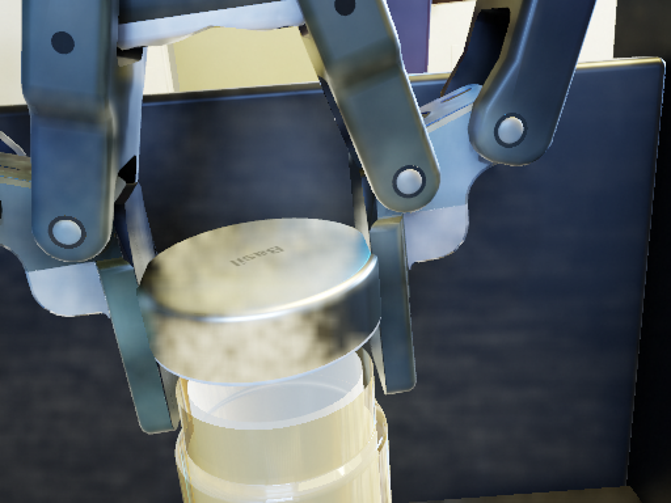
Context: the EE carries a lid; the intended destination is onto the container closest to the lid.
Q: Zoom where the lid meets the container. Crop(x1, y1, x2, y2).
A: crop(90, 153, 440, 503)
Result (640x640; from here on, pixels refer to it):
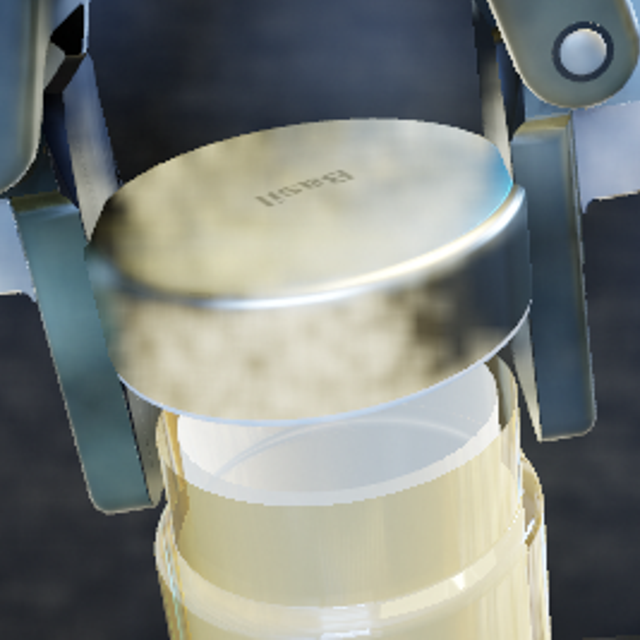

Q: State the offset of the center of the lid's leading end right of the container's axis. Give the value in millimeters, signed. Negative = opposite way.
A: -0.3

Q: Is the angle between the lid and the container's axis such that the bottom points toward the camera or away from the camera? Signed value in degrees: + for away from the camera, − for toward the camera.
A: +4

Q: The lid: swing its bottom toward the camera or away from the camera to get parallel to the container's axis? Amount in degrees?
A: Toward, 4°

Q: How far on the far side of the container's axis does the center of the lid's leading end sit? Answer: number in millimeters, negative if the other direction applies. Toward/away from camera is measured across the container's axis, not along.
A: -0.4

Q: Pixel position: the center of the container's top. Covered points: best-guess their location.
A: x=348, y=490

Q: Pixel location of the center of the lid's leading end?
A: x=324, y=303

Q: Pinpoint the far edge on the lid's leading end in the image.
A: x=314, y=220

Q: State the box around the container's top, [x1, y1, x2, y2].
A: [160, 398, 533, 617]

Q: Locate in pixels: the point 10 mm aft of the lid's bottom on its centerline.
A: x=310, y=217

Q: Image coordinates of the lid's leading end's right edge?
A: x=528, y=270

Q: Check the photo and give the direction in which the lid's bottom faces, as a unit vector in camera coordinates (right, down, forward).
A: [0.10, 0.92, 0.38]

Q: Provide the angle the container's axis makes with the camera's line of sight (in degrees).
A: 57°

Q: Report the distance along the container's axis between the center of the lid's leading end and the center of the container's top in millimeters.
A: 23.2 mm

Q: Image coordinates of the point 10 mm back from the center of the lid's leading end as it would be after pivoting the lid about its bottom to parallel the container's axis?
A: x=313, y=214

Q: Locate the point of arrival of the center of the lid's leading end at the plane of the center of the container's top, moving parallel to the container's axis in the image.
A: x=346, y=492

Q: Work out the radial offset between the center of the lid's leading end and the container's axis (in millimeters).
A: 0.5 mm
